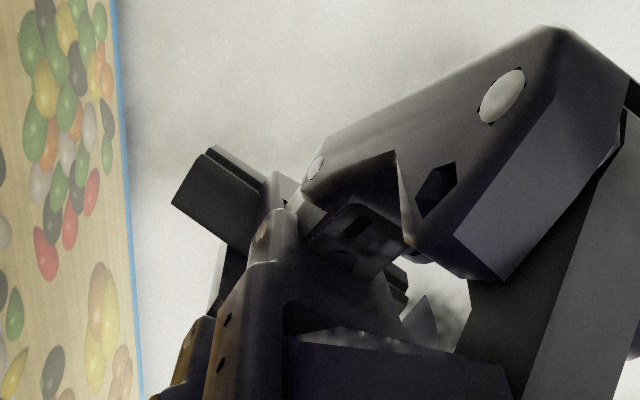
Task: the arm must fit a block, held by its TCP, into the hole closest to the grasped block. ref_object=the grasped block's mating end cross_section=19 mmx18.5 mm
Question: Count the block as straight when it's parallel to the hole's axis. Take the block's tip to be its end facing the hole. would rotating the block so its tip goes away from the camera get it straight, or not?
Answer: yes
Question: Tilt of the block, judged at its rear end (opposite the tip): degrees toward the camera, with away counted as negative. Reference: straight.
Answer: -7°
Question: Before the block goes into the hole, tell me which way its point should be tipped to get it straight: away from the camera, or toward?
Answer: Away
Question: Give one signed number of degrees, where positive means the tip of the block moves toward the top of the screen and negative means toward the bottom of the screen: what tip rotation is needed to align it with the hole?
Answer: 3
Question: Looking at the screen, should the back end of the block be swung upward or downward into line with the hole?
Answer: downward
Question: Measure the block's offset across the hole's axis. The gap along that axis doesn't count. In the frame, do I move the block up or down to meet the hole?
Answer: down
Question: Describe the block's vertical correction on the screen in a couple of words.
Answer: Move it down
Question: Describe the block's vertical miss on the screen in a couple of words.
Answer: Too far up
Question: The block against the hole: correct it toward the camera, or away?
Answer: toward the camera
